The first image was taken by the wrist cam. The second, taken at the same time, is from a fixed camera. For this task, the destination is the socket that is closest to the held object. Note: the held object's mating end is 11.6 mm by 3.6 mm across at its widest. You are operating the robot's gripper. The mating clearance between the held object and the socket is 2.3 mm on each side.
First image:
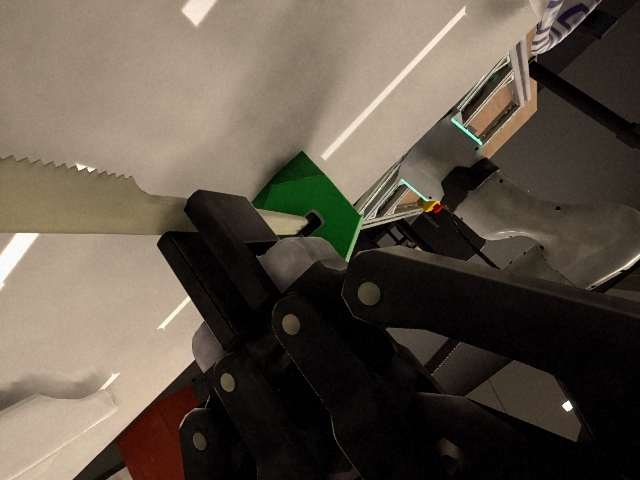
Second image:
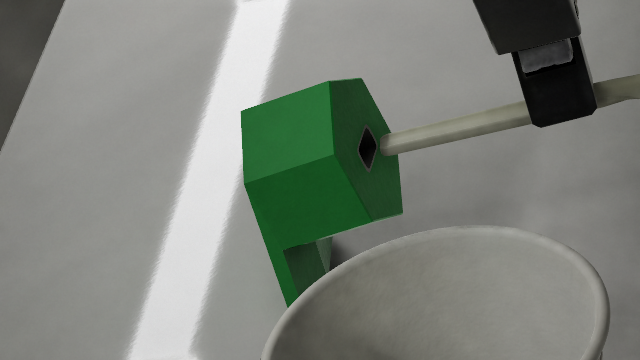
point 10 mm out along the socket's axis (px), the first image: (301, 226)
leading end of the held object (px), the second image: (380, 146)
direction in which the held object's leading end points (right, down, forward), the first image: [0.42, -0.01, 0.91]

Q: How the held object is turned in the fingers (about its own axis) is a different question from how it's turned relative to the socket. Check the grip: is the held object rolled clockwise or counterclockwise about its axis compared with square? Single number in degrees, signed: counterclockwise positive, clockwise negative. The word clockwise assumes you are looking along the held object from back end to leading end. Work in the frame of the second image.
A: -2.9
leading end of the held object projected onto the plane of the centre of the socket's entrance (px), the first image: (303, 225)

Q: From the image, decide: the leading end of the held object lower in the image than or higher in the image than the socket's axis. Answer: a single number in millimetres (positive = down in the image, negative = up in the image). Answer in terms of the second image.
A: 1

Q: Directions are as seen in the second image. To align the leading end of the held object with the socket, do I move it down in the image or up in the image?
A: up
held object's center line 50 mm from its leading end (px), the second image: (526, 112)
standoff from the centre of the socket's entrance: 4 mm
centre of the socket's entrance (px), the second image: (367, 148)
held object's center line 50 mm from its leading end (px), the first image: (230, 220)

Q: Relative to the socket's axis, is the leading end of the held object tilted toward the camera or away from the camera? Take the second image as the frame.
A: toward

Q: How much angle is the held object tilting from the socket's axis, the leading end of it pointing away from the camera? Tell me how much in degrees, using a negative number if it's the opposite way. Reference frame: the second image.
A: -14.0
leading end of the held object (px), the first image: (301, 225)
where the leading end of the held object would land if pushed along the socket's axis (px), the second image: (369, 150)

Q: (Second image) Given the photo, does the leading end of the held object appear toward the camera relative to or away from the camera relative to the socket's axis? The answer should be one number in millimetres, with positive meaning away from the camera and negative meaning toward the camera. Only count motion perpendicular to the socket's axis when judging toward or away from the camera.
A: 1

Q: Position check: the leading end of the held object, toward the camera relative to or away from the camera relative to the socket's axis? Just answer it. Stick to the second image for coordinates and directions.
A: away

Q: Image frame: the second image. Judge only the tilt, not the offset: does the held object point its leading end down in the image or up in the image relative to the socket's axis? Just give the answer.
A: up

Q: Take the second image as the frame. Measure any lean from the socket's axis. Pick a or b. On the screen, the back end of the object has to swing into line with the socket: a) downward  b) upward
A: b
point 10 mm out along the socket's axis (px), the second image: (394, 139)
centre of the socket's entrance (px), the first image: (305, 227)

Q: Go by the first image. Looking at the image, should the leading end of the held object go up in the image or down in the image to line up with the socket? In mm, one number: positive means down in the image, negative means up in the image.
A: 1

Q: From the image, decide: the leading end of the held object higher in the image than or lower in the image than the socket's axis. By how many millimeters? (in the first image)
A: higher, 1 mm
